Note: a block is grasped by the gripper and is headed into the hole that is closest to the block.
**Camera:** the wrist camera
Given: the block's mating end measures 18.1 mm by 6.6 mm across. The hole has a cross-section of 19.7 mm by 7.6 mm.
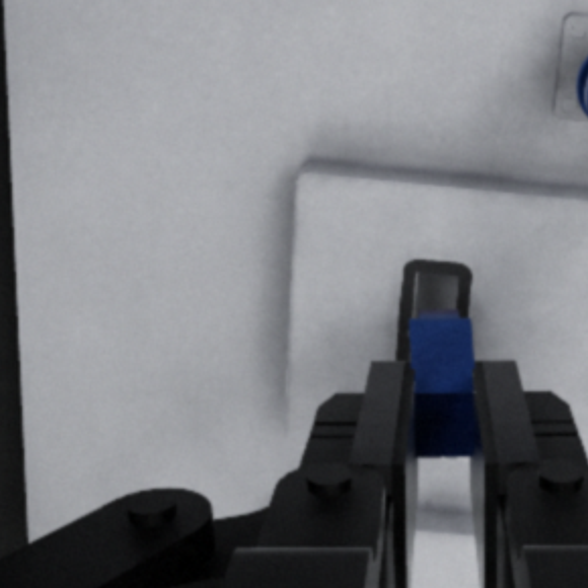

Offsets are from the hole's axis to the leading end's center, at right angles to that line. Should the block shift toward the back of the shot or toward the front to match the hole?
Toward the front
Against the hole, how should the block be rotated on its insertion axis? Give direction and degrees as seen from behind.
Clockwise 6°
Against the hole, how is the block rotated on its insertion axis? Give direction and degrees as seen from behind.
Anticlockwise 6°
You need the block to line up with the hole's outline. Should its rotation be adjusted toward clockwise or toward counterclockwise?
It should be adjusted toward clockwise.
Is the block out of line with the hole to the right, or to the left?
right
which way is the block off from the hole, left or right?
right
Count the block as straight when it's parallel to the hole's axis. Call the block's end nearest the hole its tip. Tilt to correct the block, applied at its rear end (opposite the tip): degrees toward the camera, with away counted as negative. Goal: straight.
-4°
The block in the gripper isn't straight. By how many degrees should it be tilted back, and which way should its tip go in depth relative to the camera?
4°, tip toward the camera
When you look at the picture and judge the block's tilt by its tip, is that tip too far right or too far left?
The tip is too far left.
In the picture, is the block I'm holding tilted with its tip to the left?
Yes
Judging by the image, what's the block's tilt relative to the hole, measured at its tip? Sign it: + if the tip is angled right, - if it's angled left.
-3°
